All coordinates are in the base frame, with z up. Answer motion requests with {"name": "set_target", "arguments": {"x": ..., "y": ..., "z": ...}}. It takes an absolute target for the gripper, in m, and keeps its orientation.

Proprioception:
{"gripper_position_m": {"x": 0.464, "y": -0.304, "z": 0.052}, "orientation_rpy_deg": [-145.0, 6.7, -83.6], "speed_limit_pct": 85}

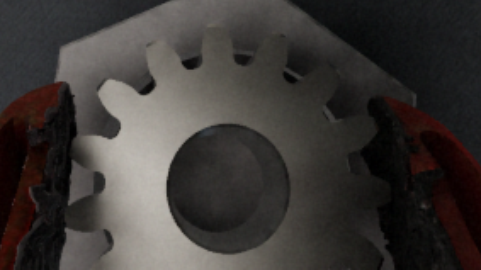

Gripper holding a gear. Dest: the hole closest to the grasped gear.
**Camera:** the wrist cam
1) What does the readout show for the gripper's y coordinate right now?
-0.304 m
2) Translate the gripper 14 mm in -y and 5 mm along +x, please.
{"name": "set_target", "arguments": {"x": 0.469, "y": -0.318, "z": 0.052}}
